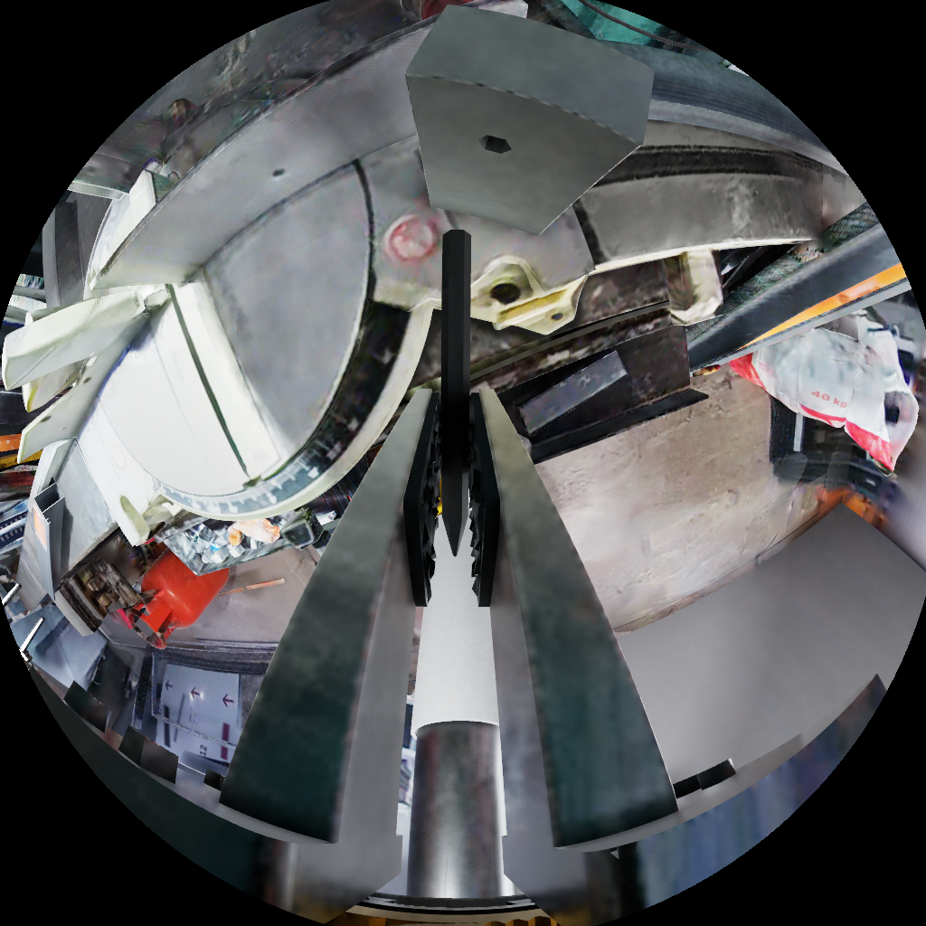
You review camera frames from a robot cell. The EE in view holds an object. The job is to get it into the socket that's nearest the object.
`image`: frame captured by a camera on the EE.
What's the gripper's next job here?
Swing the object's rear end 14° to the left and 9° away from the viewer, pivoting on its leading end. Shift the object 2.0 mm to the right and 2.3 mm toward the viewer. Then push it straight in.
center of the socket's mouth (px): (494, 144)
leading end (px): (457, 233)
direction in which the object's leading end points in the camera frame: [0.01, -0.96, -0.27]
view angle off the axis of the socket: 58°

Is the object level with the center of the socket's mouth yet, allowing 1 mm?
no
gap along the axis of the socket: 31.4 mm
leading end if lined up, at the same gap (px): (464, 233)
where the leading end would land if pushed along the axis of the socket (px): (486, 146)
